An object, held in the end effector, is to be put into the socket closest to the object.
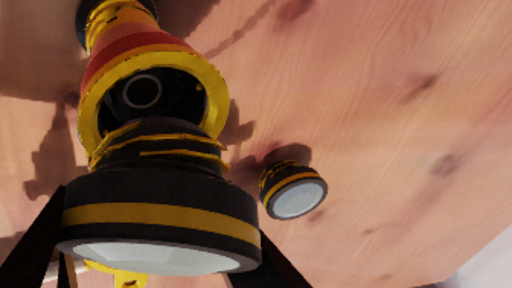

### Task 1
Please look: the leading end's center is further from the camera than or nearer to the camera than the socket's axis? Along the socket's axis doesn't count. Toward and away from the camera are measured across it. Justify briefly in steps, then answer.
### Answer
Leading end at (161, 138), socket at (155, 122)
Gap along the axis ≈ 15.4 mm
Pushed straight in, it lands at (150, 109)
Its miss has a component of 13.5 px nearer to the camera
Scale that way ≈ 2.26 px/mm
Offset = 13.5 / 2.26 = 6.0 mm
So: nearer
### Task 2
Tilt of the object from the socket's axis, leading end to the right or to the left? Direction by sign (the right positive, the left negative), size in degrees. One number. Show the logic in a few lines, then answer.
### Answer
Leading end at (161, 138)
30 mm back along its center line: (155, 239)
If it were straight, that would be at (192, 218)
The difference has a component of 44.1 px to the left
At about 3.98 px/mm, that's 44.1 / 3.98 = 11.1 mm
Its tail end leans asin(11.1 / 30) = 22° that way, so its leading end points to the right
So: 22
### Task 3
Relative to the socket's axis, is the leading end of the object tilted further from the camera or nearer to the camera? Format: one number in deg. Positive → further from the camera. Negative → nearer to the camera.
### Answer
-18
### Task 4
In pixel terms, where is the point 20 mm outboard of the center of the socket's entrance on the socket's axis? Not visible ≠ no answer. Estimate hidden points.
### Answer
(170, 161)
